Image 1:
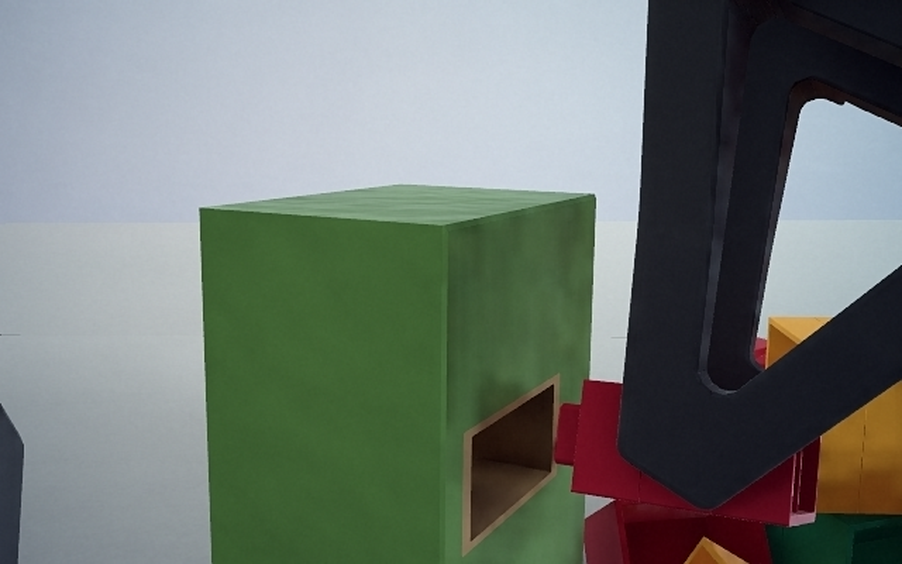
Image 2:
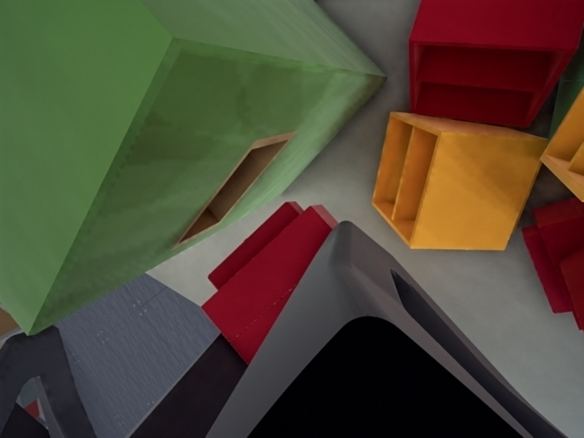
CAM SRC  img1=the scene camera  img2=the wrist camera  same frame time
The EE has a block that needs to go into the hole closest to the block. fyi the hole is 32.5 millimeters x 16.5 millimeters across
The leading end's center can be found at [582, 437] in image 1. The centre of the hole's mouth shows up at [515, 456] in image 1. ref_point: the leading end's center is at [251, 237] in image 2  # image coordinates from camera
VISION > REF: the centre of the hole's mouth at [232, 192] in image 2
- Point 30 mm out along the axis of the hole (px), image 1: [700, 491]
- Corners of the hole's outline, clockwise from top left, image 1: [471, 436], [554, 383], [551, 472], [470, 542]
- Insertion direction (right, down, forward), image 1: [-0.88, -0.09, 0.46]
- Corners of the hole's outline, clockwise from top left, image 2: [251, 149], [288, 139], [219, 221], [178, 243]
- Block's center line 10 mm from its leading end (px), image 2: [280, 271]
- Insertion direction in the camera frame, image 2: [-0.67, -0.74, 0.06]
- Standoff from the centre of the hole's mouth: 11.4 mm
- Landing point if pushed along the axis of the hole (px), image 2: [217, 200]
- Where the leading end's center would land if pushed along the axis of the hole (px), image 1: [515, 425]

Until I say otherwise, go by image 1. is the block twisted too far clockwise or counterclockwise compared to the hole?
clockwise

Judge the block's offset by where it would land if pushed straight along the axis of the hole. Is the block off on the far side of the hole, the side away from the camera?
No

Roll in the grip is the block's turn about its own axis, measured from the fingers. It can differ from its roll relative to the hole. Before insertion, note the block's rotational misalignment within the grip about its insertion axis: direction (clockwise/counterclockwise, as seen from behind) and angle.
Clockwise, 11°

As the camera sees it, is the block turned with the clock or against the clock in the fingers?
with
